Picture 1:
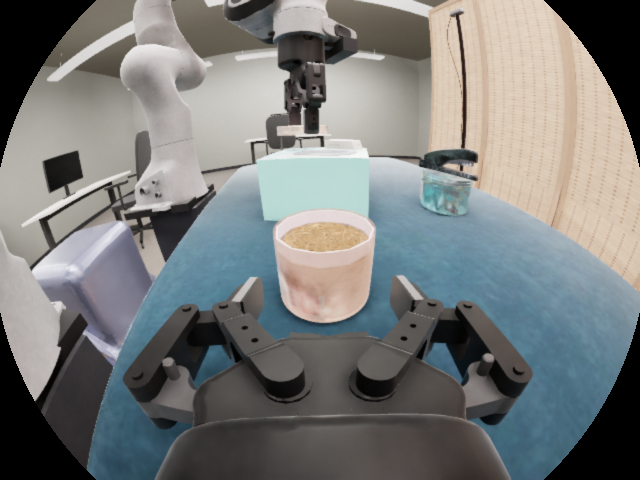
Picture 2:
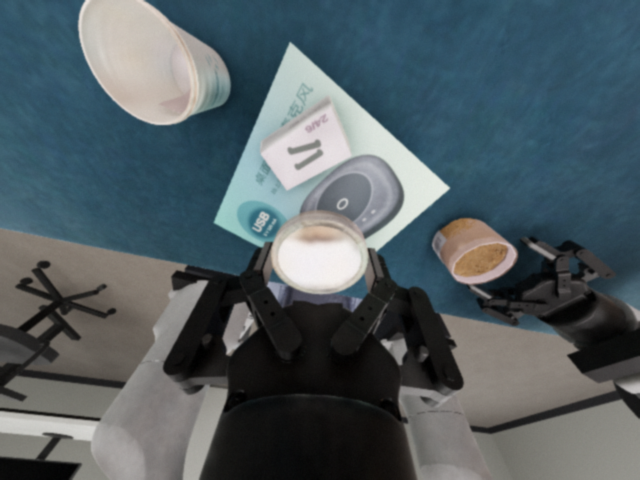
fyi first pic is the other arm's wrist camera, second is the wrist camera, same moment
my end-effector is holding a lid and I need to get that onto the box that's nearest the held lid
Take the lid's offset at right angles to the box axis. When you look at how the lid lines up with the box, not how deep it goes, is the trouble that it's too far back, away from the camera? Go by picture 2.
Yes
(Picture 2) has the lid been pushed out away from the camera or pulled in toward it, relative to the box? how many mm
pushed out away from the camera, 29 mm
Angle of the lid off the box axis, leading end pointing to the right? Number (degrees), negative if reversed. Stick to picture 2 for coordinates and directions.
-1
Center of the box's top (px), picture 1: (319, 150)
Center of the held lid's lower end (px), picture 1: (302, 134)
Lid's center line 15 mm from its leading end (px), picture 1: (302, 125)
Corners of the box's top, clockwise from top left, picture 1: (255, 159), (288, 148), (366, 147), (369, 157)
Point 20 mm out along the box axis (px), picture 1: (319, 139)
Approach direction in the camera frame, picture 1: [0.03, 0.88, 0.47]
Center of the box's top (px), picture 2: (321, 207)
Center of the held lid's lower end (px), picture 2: (319, 251)
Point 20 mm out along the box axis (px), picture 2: (320, 217)
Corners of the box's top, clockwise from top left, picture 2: (289, 40), (451, 188), (336, 286), (212, 223)
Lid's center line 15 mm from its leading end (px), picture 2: (319, 262)
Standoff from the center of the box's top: 30 mm
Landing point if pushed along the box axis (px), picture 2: (320, 232)
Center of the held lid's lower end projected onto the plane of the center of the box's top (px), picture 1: (303, 152)
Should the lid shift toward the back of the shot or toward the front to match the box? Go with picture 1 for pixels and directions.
Toward the back
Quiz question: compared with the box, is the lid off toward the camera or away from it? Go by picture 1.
Toward it
